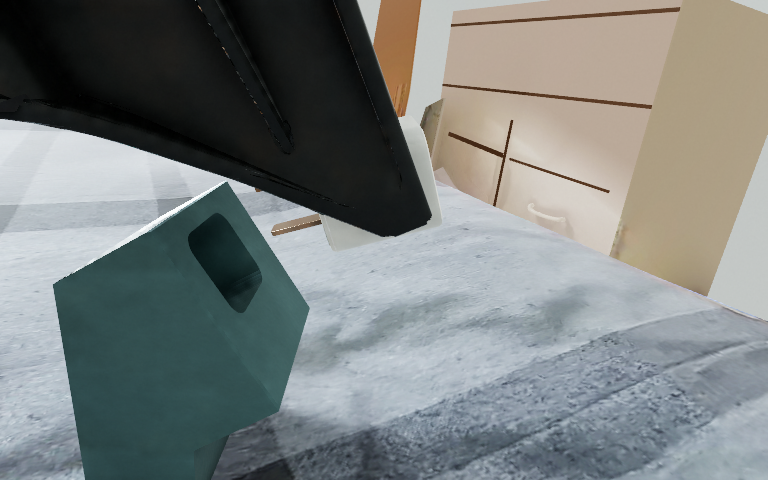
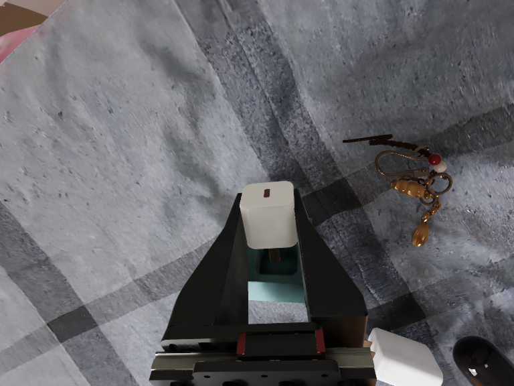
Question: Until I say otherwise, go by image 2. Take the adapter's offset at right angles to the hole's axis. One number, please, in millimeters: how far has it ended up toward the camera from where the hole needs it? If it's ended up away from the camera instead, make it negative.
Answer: +8.1 mm
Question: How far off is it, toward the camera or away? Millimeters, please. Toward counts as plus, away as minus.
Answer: +8.1 mm
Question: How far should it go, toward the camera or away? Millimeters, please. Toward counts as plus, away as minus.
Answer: -8.1 mm
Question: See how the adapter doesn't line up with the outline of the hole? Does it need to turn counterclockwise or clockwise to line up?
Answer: clockwise
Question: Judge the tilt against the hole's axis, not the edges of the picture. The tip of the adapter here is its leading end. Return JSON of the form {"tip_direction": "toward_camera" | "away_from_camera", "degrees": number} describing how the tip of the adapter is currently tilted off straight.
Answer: {"tip_direction": "toward_camera", "degrees": 14}
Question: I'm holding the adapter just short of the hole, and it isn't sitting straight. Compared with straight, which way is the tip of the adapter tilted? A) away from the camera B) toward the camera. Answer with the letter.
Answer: B
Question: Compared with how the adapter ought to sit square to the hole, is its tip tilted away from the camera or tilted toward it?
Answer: Toward it
